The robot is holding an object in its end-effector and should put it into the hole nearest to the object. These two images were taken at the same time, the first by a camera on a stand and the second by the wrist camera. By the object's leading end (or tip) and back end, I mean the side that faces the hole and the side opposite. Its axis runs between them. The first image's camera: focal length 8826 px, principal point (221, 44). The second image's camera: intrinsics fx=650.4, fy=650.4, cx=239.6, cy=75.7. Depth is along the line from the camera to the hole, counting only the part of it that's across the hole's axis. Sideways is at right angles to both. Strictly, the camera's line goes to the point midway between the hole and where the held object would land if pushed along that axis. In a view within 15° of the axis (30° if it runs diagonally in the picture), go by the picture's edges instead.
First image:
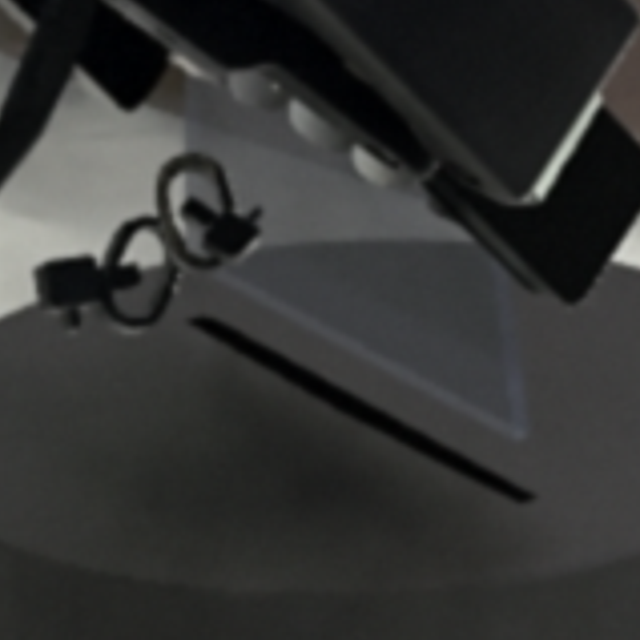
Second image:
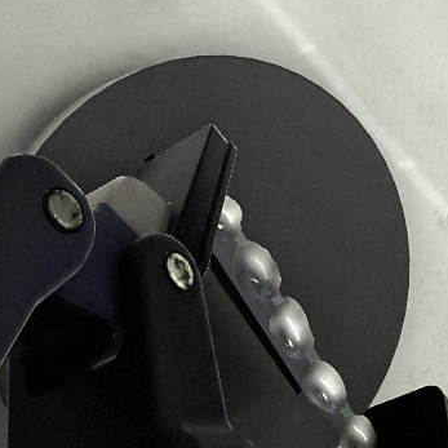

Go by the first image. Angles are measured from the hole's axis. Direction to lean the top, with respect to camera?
Away from the camera.
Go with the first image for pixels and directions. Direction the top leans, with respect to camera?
Toward the camera.
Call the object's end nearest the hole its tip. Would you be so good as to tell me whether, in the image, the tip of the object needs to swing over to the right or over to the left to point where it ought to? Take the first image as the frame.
It needs to swing 3° over to the left.
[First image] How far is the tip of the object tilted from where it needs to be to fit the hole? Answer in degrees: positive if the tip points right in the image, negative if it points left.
+3°
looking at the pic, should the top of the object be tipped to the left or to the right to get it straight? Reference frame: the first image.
right
